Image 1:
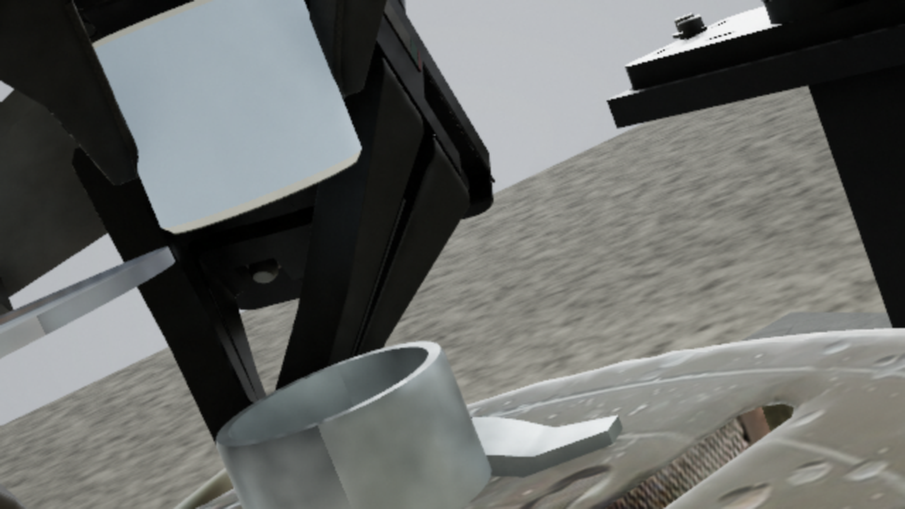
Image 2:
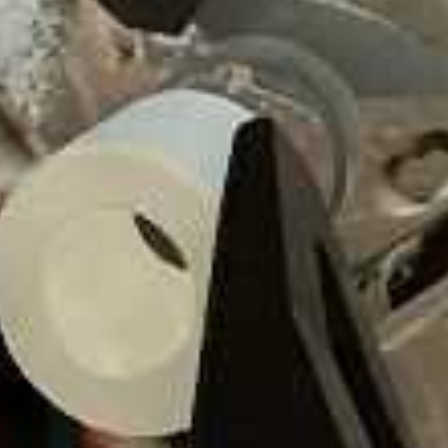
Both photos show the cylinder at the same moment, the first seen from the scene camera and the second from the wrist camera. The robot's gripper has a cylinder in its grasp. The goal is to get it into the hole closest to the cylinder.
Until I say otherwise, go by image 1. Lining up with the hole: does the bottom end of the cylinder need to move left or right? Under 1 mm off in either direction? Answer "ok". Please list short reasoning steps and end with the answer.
Leading end at [265, 196], hole at [328, 391]
Gap along the axis ≈ 33.2 mm
Pushed straight in, it lands at [342, 382]
Its miss has a component of 16.2 px right
Scale that way ≈ 6.14 px/mm
Offset = 16.2 / 6.14 = 2.6 mm
=> left
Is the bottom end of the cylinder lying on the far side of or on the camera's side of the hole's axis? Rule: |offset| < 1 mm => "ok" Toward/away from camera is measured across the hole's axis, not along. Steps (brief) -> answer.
Image 1: leading end at [265, 196], hole at [328, 391]
Image 2: leading end at [194, 204], hole at [238, 160]
Let g be the gap along the axis, d the offset away from image 1's camera, and s the offset to the right in image 1
s ≈ 2.6 mm
In image 1 it looks 33.0 mm out along the axis: 0.98 g + 0.21 d = 33.0
In image 2 it looks -0.5 mm across the axis (right is positive): -0.83 d + 0.56 s = -0.5
Solving: g = 33.2 mm, d = 2.4 mm
=> far side
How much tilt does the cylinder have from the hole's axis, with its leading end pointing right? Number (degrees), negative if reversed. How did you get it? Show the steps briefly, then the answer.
Leading end at [265, 196]
30 mm back along its center line: [194, 20]
If it were straight, that would be at [193, 20]
The difference has a component of 1.3 px right
At about 6.35 px/mm, that's 1.3 / 6.35 = 0.2 mm
Its back end leans asin(0.2 / 30) = 0° that way
=> 0
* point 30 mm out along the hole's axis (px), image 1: [258, 222]
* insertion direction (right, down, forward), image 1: [0.36, 0.92, 0.16]
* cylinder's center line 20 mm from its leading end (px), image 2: [149, 253]
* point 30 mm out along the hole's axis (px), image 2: [188, 215]
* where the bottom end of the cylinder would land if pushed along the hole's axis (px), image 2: [248, 145]
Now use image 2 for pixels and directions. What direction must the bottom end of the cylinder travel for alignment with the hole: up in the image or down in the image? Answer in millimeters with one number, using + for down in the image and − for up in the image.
2.9
